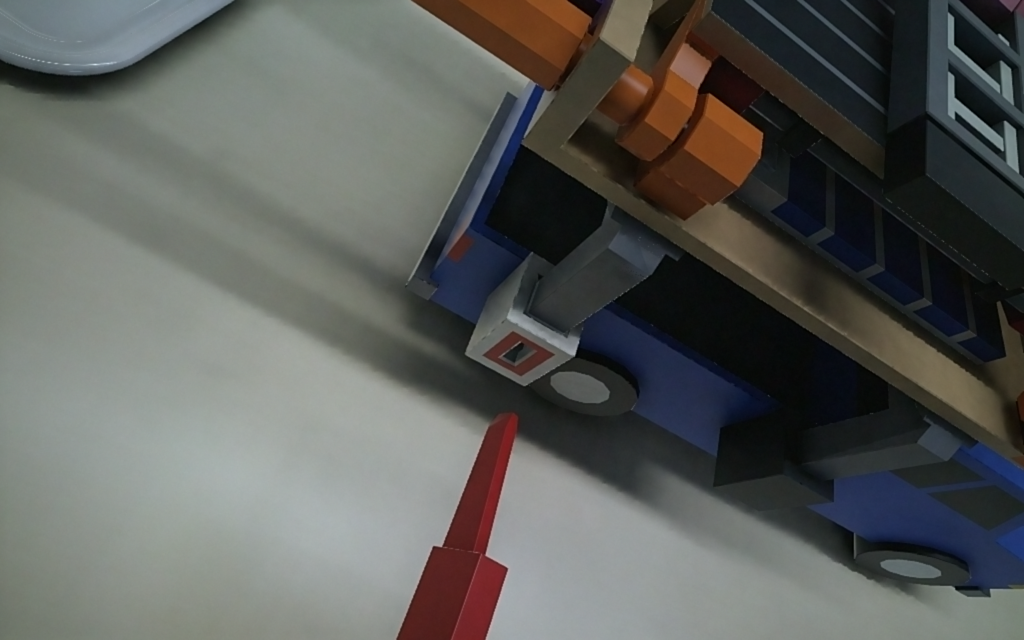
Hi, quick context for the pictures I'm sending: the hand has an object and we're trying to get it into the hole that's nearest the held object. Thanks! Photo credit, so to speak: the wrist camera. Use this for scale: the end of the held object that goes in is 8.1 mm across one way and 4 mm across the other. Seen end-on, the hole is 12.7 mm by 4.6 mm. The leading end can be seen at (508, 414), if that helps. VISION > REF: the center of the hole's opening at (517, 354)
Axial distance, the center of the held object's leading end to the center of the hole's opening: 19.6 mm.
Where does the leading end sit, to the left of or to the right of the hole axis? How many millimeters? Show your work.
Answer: Leading end at (508, 414), hole at (517, 354)
Gap along the axis ≈ 19.6 mm
Pushed straight in, it lands at (529, 354)
Its miss has a component of 11.6 px right
Scale that way ≈ 3.49 px/mm
Offset = 11.6 / 3.49 = 3.3 mm
Answer: right, 3.3 mm
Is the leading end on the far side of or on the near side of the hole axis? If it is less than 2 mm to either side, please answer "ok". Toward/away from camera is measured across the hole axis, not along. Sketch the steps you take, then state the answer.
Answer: Leading end at (508, 414), hole at (517, 354)
Gap along the axis ≈ 19.6 mm
Pushed straight in, it lands at (529, 354)
Its miss has a component of 4.5 px to the near side
Scale that way ≈ 1.69 px/mm
Offset = 4.5 / 1.69 = 2.7 mm
Answer: near side
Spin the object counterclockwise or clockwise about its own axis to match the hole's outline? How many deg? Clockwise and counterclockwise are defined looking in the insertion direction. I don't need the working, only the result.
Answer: counterclockwise, 18°
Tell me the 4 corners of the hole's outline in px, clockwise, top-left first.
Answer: (500, 358), (520, 342), (535, 351), (514, 366)
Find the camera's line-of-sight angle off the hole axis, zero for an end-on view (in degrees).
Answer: 61°
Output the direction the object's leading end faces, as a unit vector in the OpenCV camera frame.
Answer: [0.32, -0.80, 0.51]
